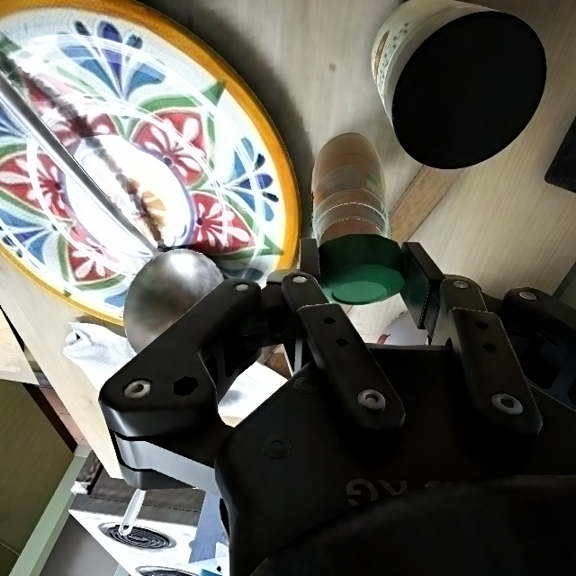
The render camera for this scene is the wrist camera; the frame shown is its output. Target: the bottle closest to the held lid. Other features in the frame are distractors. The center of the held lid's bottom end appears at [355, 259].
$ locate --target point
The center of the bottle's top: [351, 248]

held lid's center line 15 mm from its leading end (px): [357, 288]
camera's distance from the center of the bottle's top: 17.5 cm
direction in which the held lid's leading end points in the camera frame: [0.03, -0.90, 0.44]
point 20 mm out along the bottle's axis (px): [352, 274]
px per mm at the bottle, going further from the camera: 1.8
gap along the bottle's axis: 9.1 mm
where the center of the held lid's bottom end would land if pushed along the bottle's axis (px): [355, 247]
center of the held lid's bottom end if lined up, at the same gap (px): [351, 259]
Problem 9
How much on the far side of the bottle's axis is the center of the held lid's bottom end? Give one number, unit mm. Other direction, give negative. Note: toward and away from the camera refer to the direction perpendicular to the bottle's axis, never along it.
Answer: -0.1
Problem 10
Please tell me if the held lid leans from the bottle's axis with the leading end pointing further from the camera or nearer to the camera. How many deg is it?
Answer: nearer, 24°
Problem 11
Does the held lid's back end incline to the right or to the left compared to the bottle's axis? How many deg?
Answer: 0°
